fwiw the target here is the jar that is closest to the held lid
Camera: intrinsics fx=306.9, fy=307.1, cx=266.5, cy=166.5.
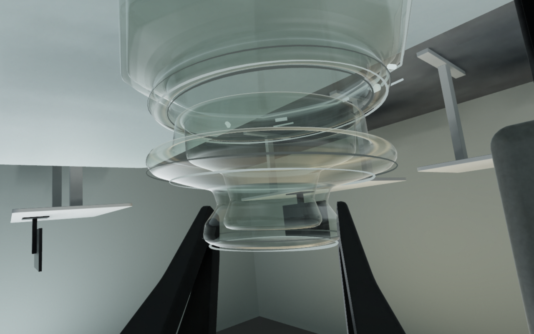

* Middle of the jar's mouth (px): (269, 114)
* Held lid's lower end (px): (269, 124)
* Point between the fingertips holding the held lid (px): (273, 208)
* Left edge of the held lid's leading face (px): (179, 128)
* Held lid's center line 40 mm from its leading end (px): (272, 221)
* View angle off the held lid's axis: 74°
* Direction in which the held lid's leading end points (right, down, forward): [-0.03, -0.99, 0.14]
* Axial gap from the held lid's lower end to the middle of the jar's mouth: 4 mm
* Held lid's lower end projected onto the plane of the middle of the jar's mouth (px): (268, 115)
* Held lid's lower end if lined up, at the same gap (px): (270, 123)
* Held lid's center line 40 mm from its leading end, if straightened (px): (279, 220)
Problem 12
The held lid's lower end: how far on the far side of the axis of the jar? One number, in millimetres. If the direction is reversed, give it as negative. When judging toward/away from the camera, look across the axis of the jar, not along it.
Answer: 2
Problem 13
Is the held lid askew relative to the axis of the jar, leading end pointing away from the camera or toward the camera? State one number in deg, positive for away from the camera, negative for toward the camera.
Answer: -1
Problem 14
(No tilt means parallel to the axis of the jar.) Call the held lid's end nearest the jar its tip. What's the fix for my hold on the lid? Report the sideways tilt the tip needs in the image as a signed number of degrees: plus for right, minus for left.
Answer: -4°
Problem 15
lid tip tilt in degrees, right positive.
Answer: 4
